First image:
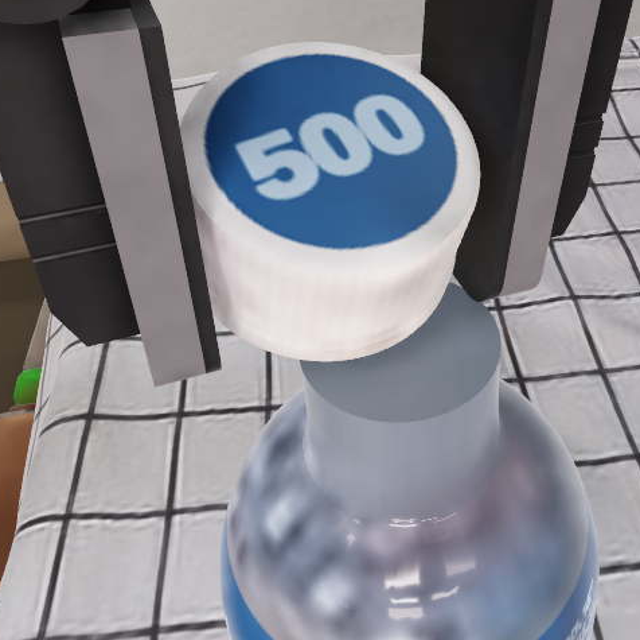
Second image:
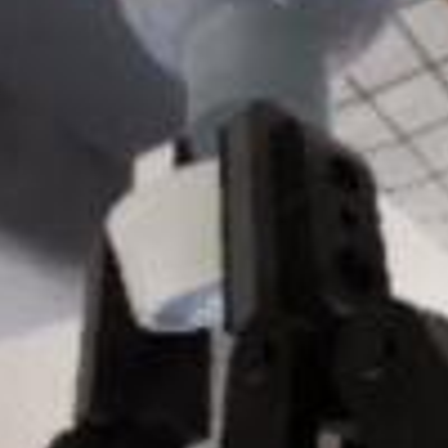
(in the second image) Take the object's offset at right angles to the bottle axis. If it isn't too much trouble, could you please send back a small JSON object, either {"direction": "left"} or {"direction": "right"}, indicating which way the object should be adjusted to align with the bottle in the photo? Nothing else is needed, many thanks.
{"direction": "right"}

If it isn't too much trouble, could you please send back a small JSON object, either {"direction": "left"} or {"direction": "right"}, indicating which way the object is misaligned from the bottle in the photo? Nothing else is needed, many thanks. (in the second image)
{"direction": "left"}

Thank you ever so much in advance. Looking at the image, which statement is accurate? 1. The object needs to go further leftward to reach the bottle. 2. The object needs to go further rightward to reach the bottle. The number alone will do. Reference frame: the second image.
2

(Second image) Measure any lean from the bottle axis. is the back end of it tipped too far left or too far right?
right

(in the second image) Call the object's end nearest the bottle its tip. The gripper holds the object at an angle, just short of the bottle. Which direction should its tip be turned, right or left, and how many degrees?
Right, 18 degrees

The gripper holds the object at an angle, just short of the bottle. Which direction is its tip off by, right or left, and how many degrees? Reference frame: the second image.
Left, 18 degrees

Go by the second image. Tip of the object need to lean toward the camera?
No

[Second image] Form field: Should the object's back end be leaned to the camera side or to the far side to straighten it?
The back end should be leaned 9° to the camera side.

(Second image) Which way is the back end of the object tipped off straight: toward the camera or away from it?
The back end is tipped away from the camera.
